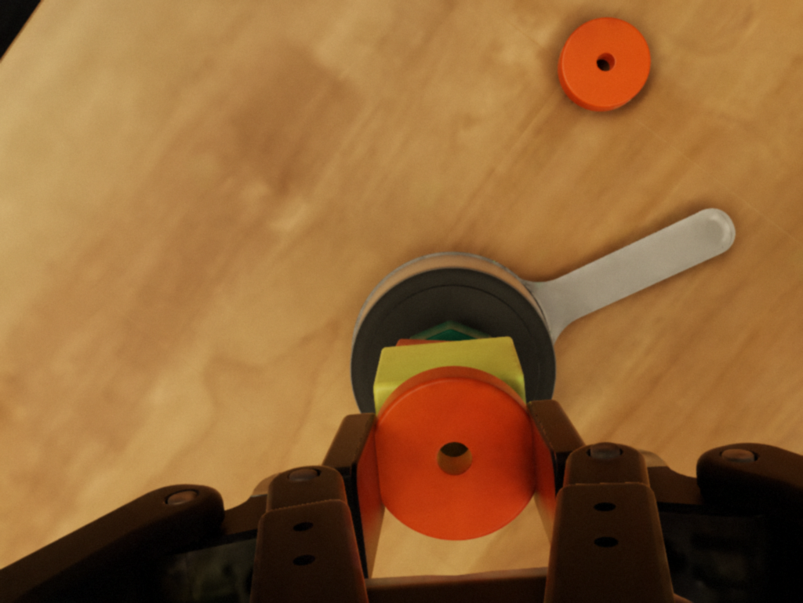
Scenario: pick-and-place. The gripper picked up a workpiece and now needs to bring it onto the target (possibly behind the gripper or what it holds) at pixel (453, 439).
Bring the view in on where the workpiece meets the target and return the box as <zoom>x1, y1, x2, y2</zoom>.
<zoom>280, 313, 570, 603</zoom>
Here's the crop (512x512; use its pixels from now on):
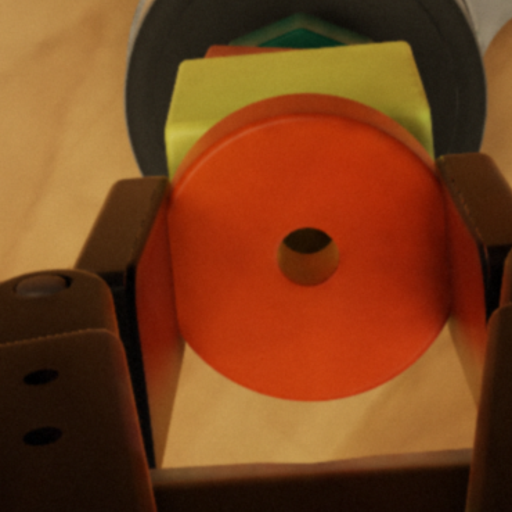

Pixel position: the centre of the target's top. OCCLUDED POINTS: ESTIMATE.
(305, 222)

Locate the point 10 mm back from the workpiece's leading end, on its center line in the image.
(308, 262)

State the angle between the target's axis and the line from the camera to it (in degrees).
13°

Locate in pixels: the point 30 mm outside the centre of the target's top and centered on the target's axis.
(308, 289)

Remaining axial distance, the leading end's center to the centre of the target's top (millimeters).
Hard to tell when looking along the axis: about 0 to 16 mm. A side view would settle it.

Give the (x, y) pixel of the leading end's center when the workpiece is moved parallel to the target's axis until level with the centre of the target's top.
(306, 224)

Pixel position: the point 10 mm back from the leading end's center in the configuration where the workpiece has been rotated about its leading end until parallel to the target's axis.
(307, 250)

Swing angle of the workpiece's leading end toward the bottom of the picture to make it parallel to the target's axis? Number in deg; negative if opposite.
8

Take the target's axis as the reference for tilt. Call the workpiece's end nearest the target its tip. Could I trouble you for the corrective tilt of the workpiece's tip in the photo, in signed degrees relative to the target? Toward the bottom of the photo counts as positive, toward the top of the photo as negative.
+8°

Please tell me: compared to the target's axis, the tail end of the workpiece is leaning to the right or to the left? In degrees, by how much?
right, 1°
